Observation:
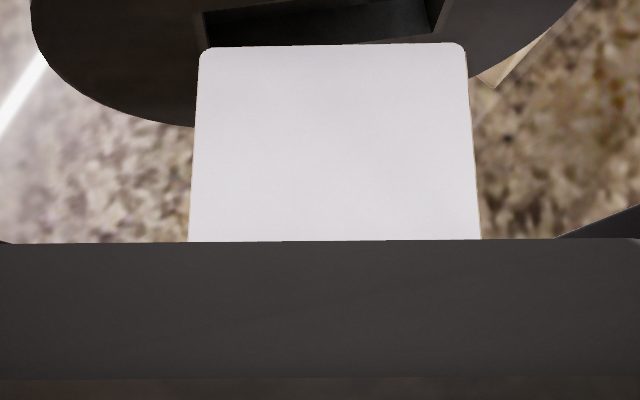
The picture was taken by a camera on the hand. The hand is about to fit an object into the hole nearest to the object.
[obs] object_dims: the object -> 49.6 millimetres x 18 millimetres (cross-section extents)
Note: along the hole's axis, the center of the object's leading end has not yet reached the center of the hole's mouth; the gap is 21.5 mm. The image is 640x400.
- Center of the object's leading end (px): (332, 69)
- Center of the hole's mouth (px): (325, 23)
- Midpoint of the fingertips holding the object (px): (335, 321)
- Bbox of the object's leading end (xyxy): [201, 41, 463, 94]
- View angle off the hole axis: 62°
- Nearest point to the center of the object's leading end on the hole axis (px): (342, 108)
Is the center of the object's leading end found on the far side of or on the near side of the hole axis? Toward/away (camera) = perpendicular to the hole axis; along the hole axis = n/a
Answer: Near side
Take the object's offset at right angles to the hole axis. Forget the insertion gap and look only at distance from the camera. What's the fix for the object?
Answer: Move it away from the camera.
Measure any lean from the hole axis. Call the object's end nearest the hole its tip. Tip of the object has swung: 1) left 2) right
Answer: 2
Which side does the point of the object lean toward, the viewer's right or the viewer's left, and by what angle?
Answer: The viewer's right, 9°
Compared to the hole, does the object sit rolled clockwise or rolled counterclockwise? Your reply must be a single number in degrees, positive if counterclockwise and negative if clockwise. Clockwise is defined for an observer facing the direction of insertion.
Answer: 4
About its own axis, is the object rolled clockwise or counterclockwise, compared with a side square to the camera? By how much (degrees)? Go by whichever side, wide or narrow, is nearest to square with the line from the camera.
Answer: Counterclockwise, 1°
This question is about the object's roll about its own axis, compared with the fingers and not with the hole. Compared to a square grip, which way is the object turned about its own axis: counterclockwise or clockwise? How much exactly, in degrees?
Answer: 0°
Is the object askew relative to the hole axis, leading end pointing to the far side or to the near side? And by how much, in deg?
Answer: Far side, 7°
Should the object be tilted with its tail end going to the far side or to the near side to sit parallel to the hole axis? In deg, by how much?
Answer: Far side, 7°
